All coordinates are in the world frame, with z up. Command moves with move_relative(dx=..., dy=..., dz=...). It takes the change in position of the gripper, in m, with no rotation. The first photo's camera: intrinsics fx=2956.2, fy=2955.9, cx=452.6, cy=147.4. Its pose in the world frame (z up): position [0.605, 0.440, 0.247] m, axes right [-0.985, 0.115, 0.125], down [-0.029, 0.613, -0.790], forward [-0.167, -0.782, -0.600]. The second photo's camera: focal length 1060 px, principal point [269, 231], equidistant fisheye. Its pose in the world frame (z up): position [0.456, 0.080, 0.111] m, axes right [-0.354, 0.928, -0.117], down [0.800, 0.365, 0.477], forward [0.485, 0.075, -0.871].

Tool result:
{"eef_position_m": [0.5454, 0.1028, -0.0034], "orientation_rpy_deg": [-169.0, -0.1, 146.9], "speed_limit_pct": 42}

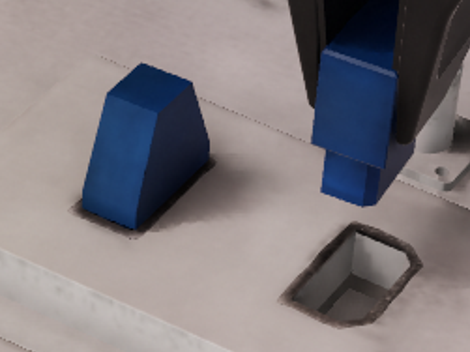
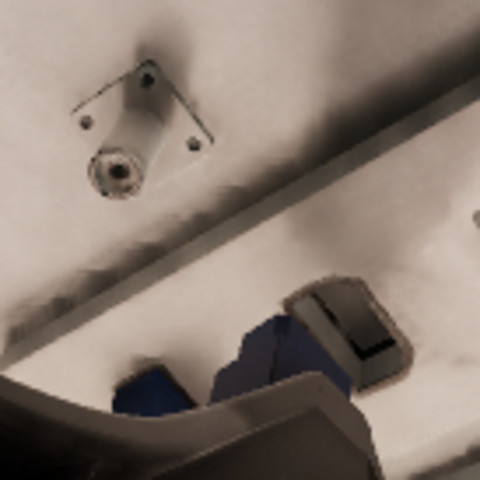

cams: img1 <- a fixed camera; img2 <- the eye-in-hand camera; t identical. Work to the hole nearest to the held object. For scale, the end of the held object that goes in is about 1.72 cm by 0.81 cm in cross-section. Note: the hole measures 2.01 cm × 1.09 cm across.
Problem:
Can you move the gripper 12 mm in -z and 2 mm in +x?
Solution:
move_relative(dx=0.0020, dy=0.0000, dz=-0.0120)
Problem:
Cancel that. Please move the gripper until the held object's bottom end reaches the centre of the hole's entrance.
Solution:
move_relative(dx=0.0013, dy=0.0082, dz=-0.0137)
